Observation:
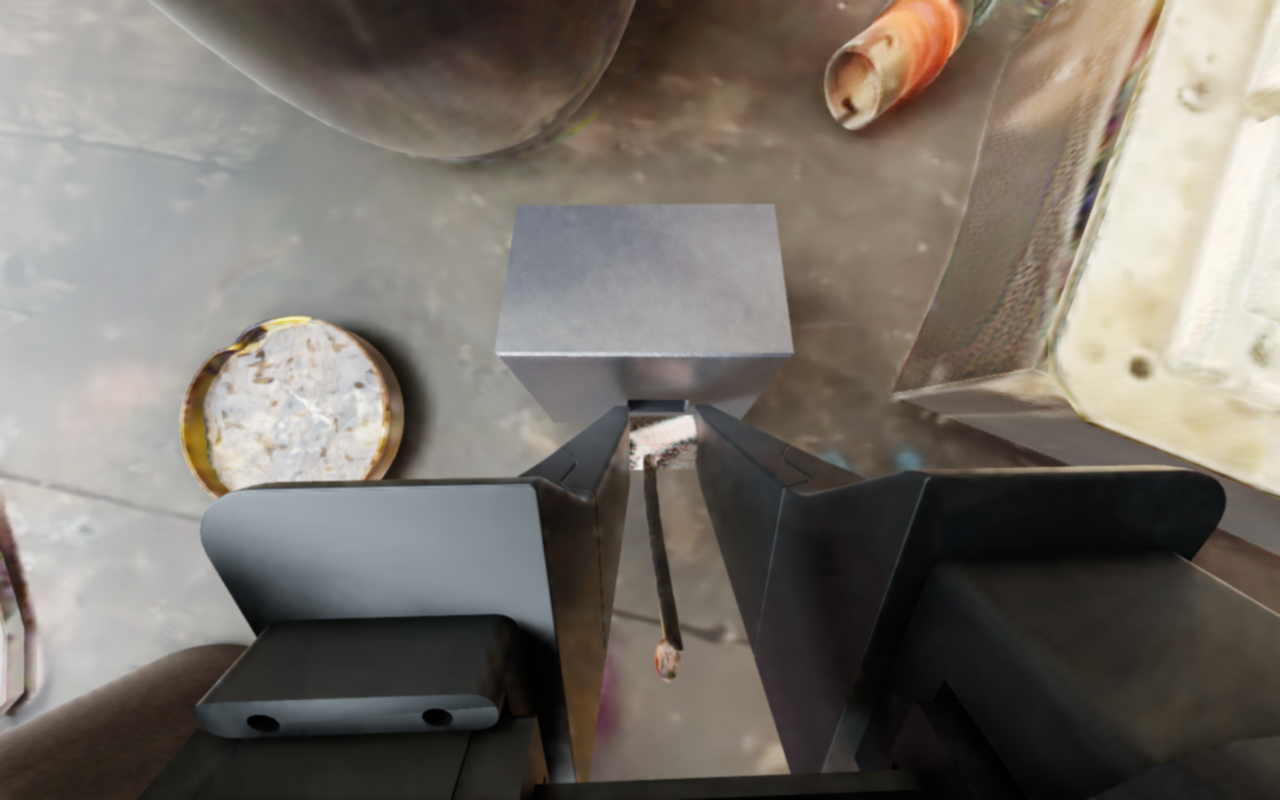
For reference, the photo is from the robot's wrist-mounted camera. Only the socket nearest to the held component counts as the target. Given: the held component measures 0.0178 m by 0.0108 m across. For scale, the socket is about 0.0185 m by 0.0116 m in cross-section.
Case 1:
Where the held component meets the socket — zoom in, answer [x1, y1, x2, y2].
[510, 350, 900, 740]
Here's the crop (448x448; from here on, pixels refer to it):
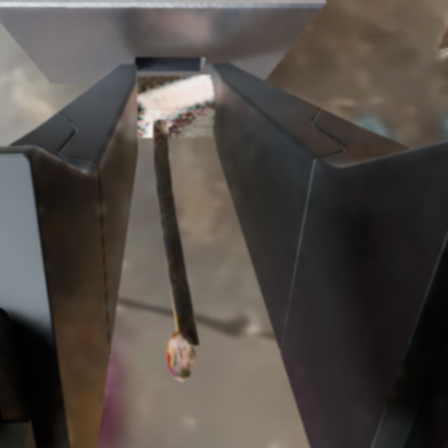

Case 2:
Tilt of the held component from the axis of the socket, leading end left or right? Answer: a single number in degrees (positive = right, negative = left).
-1
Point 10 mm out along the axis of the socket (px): (168, 101)

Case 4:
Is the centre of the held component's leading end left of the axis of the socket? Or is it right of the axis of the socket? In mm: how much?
Right, 1.5 mm

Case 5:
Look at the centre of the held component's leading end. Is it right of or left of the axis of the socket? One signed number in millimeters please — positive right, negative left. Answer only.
1.5
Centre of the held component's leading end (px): (174, 90)
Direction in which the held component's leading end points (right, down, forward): [0.02, -0.70, 0.72]
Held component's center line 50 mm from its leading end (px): (180, 319)
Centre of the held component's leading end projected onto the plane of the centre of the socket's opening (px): (174, 56)

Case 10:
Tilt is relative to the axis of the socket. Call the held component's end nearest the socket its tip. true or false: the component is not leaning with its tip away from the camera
false

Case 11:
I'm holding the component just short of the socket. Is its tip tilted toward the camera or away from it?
Away from the camera.
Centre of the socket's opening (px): (168, 64)
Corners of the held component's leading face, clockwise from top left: (136, 75), (212, 74), (210, 103), (139, 105)

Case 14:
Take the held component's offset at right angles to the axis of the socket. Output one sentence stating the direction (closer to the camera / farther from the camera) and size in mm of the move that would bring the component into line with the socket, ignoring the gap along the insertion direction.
Move it 6.4 mm farther from the camera.

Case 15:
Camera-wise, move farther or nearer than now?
Farther
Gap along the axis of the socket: 8.7 mm
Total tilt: 26°
